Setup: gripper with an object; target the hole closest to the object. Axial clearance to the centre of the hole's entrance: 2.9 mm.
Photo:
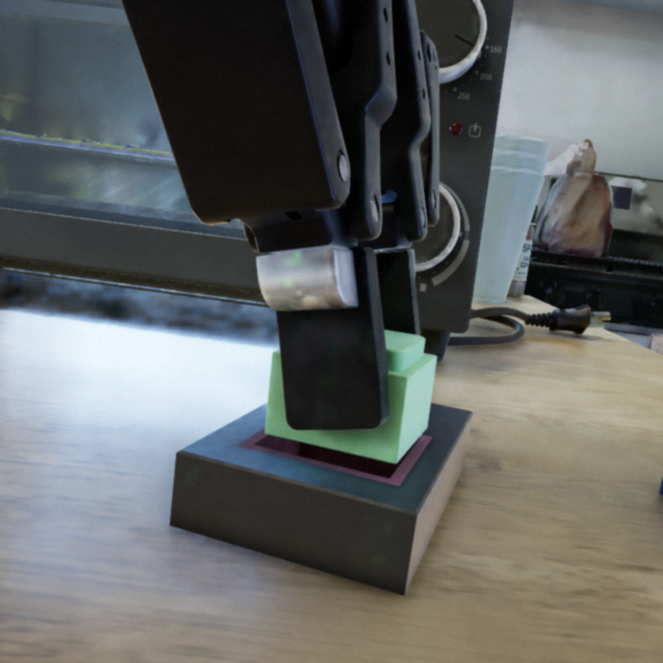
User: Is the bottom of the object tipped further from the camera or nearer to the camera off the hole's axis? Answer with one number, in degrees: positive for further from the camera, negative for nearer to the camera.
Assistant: -0.7
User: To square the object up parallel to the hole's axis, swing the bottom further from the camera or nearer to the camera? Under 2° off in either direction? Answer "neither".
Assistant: neither
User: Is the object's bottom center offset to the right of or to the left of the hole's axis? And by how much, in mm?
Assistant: 2 mm right
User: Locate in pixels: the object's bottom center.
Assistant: (350, 430)
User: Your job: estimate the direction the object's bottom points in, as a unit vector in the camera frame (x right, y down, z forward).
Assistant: [-0.12, 0.98, 0.16]
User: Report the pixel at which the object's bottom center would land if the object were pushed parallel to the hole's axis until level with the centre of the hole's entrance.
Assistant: (348, 442)
